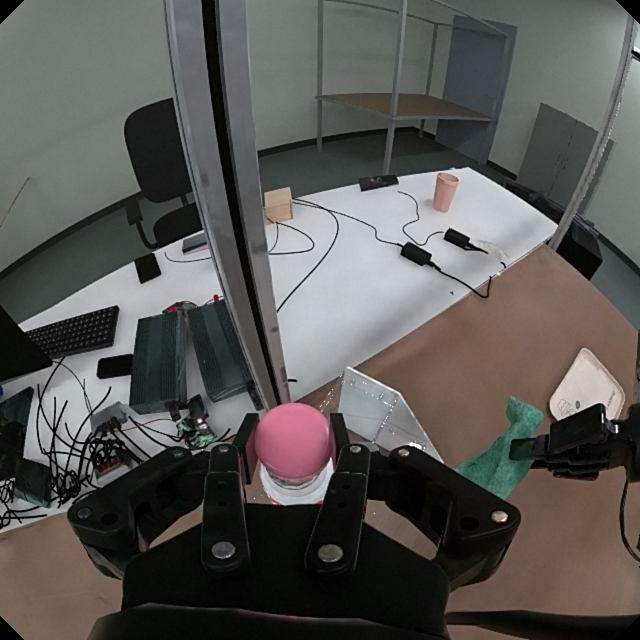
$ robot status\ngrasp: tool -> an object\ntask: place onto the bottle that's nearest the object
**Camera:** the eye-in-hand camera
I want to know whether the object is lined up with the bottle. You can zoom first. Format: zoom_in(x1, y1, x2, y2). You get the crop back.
zoom_in(240, 370, 370, 500)
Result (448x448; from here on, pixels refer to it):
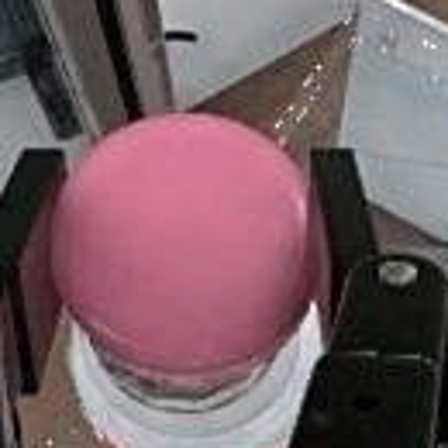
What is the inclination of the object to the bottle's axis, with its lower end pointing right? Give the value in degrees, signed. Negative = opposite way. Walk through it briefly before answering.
Lower end at x=190, y=260
10 mm back along its center line: x=186, y=246
If it were straight, that would be at x=185, y=243
The difference has a component of 0.6 px right
At about 6.8 px/mm, that's 0.6 / 6.8 = 0.1 mm
Its top leans asin(0.1 / 10) = 1° that way, so its lower end points left
Final answer: -1
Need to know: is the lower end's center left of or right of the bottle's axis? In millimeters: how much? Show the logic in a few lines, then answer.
Lower end at x=190, y=260, bottle at x=179, y=305
Gap along the axis ≈ 16.9 mm
Pushed straight on, it lands at x=196, y=284
Its miss has a component of 16.4 px right
Scale that way ≈ 5.87 px/mm
Offset = 16.4 / 5.87 = 2.8 mm
Final answer: 2.8 mm right
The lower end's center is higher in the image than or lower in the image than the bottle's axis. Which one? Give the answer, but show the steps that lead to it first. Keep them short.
Lower end at x=190, y=260, bottle at x=179, y=305
Gap along the axis ≈ 16.9 mm
Pushed straight on, it lands at x=196, y=284
Its miss has a component of 21.3 px up in the image
Scale that way ≈ 5.56 px/mm
Offset = 21.3 / 5.56 = 3.8 mm
Final answer: Higher
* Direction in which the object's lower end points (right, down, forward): [-0.02, 0.59, 0.81]
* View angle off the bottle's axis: 13 degrees
